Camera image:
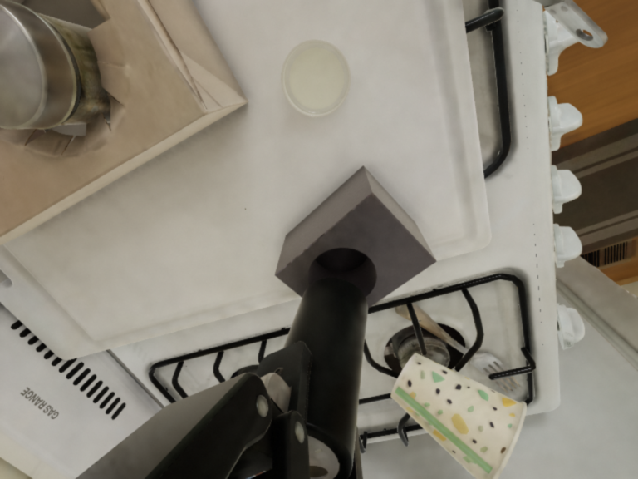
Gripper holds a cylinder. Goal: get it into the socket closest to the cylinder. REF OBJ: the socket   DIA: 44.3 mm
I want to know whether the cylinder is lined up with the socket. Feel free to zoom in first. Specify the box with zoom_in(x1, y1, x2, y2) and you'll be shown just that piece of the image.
zoom_in(180, 179, 480, 479)
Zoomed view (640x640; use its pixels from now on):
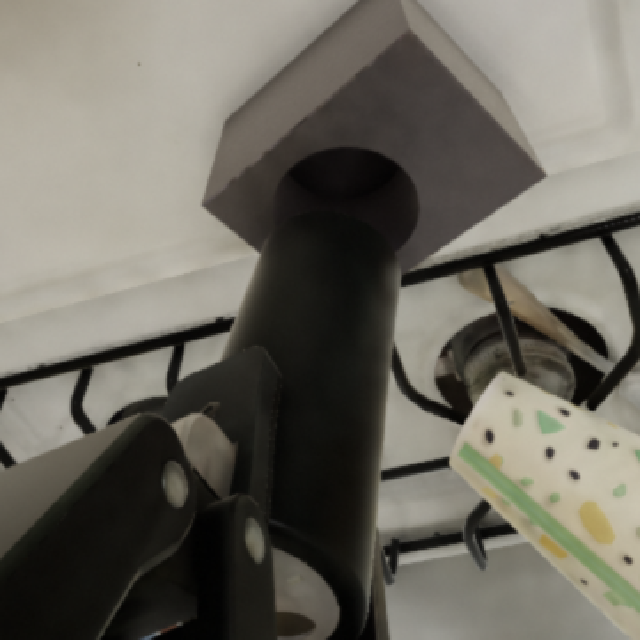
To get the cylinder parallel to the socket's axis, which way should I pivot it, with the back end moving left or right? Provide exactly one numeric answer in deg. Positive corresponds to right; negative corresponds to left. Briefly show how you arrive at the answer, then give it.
Leading end at [329, 270]
50 mm back along its center line: [296, 403]
If it were straight, that would be at [331, 418]
The difference has a component of 34.3 px left
At about 4.49 px/mm, that's 34.3 / 4.49 = 7.6 mm
Its back end leans asin(7.6 / 50) = 9° that way, so its leading end points right
So: 9
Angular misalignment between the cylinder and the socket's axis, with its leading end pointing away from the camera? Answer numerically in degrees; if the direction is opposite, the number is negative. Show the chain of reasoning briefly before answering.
Leading end at [329, 270]
50 mm back along its center line: [296, 403]
If it were straight, that would be at [331, 418]
The difference has a component of 12.4 px towards the camera
At about 3.07 px/mm, that's 12.4 / 3.07 = 4.0 mm
Its back end leans asin(4.0 / 50) = 5° that way, so its leading end points away from the camera
So: 5
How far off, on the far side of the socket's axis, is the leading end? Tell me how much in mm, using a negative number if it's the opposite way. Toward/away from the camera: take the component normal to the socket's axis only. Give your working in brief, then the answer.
Leading end at [329, 270], socket at [345, 210]
Gap along the axis ≈ 15.0 mm
Pushed straight in, it lands at [329, 238]
Its miss has a component of 27.5 px away from the camera
Scale that way ≈ 2.66 px/mm
Offset = 27.5 / 2.66 = 10.3 mm
So: 10.3
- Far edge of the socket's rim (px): [346, 268]
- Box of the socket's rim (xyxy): [272, 147, 418, 268]
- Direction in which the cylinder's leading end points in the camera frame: [0.19, -0.40, 0.90]
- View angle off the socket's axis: 35°
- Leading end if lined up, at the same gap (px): [346, 241]
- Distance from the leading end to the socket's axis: 11.6 mm
